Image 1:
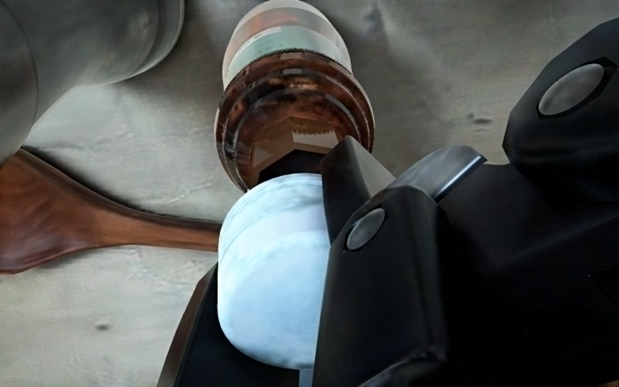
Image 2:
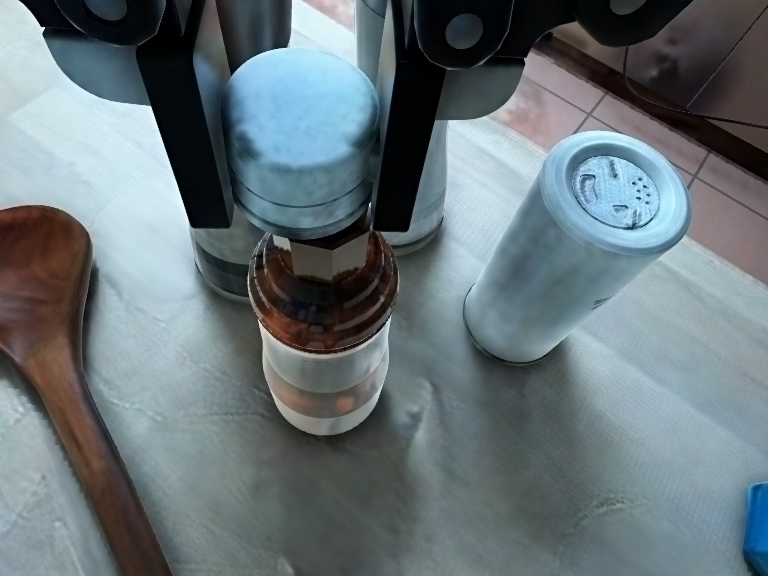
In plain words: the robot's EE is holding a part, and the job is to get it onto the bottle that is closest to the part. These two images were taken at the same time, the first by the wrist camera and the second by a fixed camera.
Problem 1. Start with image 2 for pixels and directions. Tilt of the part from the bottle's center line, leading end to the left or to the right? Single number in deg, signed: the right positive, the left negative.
-0.8
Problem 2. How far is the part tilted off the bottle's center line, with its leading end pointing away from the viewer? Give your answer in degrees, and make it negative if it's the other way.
2.3
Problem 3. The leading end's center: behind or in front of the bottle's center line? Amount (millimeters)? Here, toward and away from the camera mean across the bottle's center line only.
In front, 1.1 mm
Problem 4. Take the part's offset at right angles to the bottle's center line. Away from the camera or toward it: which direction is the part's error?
Toward the camera.
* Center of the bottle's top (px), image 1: (305, 197)
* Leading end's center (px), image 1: (300, 242)
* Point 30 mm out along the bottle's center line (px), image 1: (320, 290)
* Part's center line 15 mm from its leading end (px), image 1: (310, 294)
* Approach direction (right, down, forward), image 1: [-0.08, -0.45, 0.89]
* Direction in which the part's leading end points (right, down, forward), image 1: [-0.12, -0.46, 0.88]
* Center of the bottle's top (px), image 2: (323, 203)
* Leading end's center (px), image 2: (303, 176)
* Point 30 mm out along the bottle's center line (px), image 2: (322, 101)
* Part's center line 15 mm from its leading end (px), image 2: (301, 126)
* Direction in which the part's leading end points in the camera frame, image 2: [-0.11, 0.40, 0.91]
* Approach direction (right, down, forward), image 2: [-0.10, 0.44, 0.90]
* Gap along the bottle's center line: 11.0 mm
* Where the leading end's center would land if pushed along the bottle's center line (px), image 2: (305, 207)
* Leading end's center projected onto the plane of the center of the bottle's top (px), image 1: (296, 214)
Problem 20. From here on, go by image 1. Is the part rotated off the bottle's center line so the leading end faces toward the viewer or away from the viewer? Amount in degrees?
Toward, 1.1°
